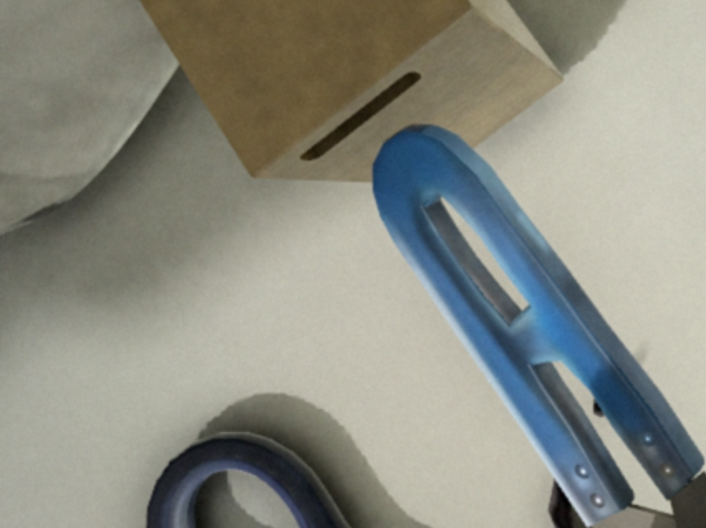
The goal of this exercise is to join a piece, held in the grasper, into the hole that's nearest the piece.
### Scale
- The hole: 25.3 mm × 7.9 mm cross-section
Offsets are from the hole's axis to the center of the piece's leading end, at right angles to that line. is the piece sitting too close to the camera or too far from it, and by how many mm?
too close to the camera, 6 mm
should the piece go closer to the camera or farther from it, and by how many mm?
farther from the camera, 6 mm
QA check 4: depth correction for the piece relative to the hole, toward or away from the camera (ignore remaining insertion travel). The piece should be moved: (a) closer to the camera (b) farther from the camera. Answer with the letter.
b
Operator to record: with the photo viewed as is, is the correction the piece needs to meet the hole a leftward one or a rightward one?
Leftward
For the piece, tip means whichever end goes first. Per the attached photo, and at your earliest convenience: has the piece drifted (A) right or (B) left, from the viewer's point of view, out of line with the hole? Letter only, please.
A
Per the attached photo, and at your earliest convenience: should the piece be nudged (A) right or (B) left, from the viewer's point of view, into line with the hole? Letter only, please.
B
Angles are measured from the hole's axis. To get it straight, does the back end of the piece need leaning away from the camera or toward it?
Toward the camera
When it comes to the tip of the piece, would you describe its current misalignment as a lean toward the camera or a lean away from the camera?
Toward
